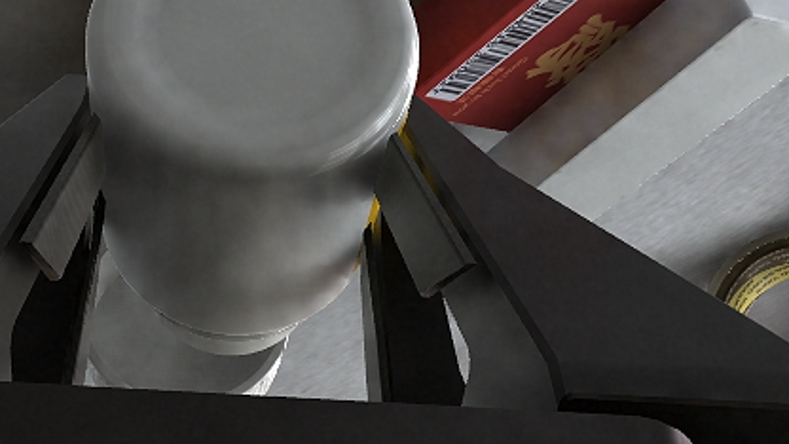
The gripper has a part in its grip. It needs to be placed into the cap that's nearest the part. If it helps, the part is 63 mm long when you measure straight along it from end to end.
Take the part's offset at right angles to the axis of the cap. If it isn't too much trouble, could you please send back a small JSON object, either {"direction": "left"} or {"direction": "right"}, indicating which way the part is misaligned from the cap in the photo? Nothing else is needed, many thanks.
{"direction": "right"}
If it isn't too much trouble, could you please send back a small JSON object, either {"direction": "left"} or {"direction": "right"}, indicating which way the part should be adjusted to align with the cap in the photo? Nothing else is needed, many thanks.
{"direction": "left"}
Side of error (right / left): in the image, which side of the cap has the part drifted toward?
Right
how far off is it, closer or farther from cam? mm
farther, 2.5 mm
